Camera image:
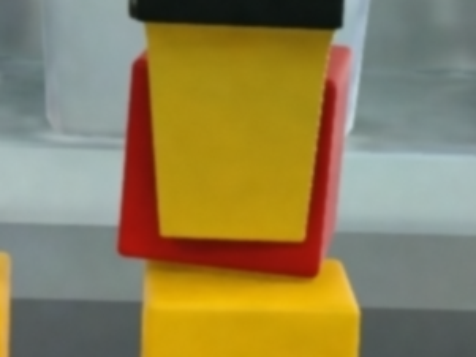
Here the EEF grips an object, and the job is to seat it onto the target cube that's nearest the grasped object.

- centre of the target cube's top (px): [248, 279]
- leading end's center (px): [229, 243]
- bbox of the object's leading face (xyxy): [115, 208, 335, 281]
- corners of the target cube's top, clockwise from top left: [144, 252], [342, 258], [361, 307], [145, 302]
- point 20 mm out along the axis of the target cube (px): [254, 144]
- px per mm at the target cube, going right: 6.9
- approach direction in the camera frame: [-0.04, 0.99, 0.15]
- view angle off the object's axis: 75°
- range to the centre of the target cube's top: 35.8 cm
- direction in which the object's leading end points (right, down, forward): [-0.09, 0.98, 0.20]
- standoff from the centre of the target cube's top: 1.7 mm
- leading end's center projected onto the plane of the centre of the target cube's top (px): [228, 254]
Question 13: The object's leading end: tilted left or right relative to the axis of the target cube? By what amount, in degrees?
3° left
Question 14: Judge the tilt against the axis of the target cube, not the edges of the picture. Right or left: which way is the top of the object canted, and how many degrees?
Right, 3 degrees
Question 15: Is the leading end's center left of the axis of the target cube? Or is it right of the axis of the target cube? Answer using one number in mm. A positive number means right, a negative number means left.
-3.1
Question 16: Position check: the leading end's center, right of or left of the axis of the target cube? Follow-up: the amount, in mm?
3.1 mm left
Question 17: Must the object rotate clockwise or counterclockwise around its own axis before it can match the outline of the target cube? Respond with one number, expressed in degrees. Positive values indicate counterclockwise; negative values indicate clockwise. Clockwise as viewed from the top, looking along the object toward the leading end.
+10
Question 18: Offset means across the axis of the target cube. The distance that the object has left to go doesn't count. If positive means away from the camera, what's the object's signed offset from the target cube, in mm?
+15.5 mm
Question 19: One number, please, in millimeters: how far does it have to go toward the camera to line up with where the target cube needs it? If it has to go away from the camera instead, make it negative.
+15.5 mm
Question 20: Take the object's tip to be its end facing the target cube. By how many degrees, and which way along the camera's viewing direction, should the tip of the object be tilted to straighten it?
3° toward the camera
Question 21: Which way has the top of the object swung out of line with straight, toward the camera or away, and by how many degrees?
Toward the camera, 3°
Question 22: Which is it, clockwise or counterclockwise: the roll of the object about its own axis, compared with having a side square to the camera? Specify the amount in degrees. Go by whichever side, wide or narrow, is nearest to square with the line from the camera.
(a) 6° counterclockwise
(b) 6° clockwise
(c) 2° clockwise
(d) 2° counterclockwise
b
